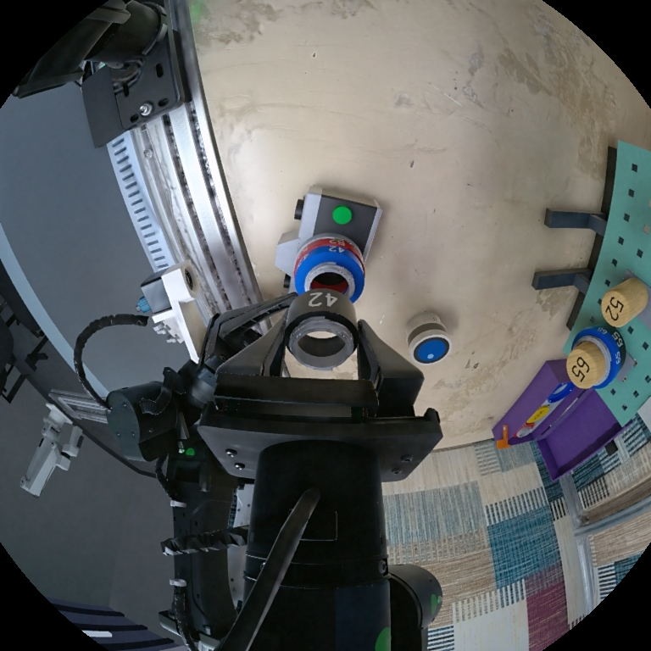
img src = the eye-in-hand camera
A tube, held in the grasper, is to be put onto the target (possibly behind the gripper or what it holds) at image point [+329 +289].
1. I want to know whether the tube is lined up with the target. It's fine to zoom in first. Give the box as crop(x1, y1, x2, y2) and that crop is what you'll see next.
crop(240, 230, 380, 370)
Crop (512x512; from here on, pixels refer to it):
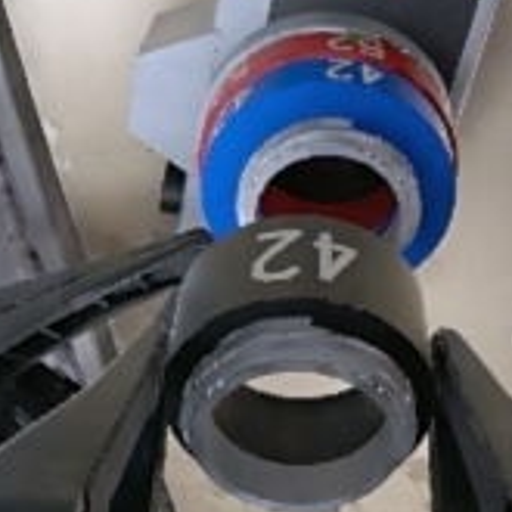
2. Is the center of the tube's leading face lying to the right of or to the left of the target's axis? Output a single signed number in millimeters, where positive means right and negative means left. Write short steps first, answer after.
Leading end at [301, 317], target at [327, 218]
Gap along the axis ≈ 32.2 mm
Pushed straight on, it lands at [305, 229]
Its miss has a component of 21.8 px left
Scale that way ≈ 4.41 px/mm
Offset = 21.8 / 4.41 = 4.9 mm
So: -4.9
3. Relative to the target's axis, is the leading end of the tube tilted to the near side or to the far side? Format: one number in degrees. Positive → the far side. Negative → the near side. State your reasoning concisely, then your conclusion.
If it were straight, the tube would be seen about 39° from end-on
It's seen about 38° from end-on
Its tail end leans 39 - 38 = 1° to the near side, so its leading end points to the far side
So: 1
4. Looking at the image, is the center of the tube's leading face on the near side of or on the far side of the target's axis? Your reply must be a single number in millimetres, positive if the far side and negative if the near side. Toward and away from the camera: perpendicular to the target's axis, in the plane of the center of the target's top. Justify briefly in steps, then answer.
Leading end at [301, 317], target at [327, 218]
Gap along the axis ≈ 32.2 mm
Pushed straight on, it lands at [305, 229]
Its miss has a component of 11.5 px to the far side
Scale that way ≈ 3.67 px/mm
Offset = 11.5 / 3.67 = 3.1 mm
So: 3.1
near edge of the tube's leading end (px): [303, 213]
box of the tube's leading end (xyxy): [178, 213, 424, 407]
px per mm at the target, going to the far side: 3.7
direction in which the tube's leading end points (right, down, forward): [0.01, -0.65, 0.76]
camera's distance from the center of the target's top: 22.3 cm
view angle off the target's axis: 33°
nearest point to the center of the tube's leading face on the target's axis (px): [326, 306]
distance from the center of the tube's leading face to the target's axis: 5.8 mm
